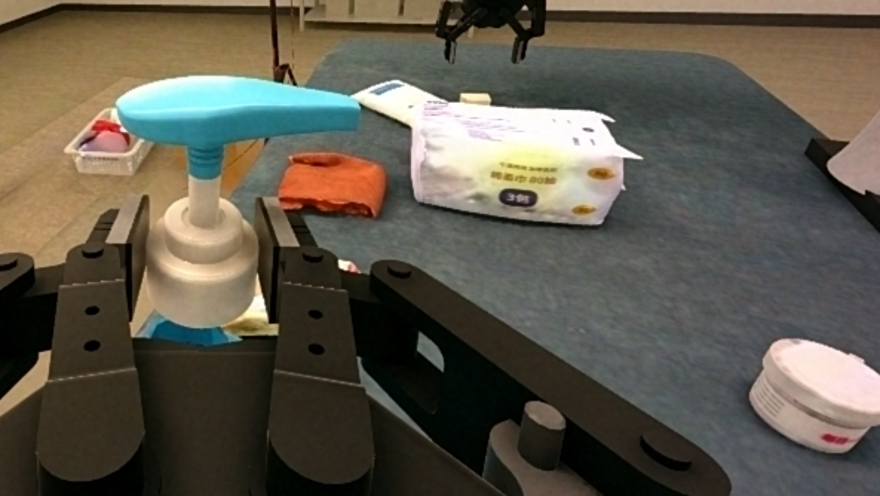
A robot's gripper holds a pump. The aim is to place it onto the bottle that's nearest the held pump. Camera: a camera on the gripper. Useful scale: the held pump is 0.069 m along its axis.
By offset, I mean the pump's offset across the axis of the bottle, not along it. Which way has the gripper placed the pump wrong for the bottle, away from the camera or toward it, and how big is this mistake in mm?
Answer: Away from the camera, 3.0 mm.
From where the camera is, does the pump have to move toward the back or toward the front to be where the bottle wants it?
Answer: front
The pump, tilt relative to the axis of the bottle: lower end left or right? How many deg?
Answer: 7.2° left
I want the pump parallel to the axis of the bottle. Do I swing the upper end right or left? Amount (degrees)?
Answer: 7.2° left
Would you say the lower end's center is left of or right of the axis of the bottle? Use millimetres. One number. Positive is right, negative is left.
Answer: 8.6
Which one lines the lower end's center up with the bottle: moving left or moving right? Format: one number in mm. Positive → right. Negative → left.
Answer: -8.6
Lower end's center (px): [201, 283]
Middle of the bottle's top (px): [184, 344]
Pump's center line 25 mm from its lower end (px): [203, 221]
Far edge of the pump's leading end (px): [194, 246]
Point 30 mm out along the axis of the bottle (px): [173, 278]
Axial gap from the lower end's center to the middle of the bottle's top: 23.0 mm
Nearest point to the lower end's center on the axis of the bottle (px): [175, 295]
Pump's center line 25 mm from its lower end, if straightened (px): [192, 222]
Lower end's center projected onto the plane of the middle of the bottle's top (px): [208, 332]
